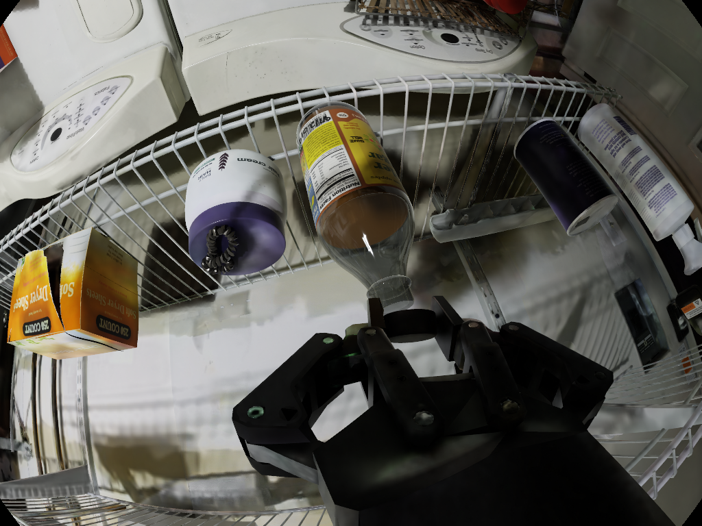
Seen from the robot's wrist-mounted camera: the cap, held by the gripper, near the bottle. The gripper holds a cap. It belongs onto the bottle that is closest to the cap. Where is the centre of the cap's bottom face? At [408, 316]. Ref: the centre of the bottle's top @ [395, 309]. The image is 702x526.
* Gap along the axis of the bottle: 9.8 mm
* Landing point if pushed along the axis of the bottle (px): [403, 300]

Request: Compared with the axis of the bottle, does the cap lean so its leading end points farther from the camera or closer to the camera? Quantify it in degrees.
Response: Closer, 0.6°

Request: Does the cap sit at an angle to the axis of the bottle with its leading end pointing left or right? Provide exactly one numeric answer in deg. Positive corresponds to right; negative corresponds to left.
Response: 13.2

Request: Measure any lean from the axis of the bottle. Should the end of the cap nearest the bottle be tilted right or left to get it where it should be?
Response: left

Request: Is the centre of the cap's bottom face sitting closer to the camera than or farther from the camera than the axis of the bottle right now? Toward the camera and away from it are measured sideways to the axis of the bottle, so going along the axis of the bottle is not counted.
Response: Closer

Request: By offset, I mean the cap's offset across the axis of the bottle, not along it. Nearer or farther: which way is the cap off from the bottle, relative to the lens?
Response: Nearer
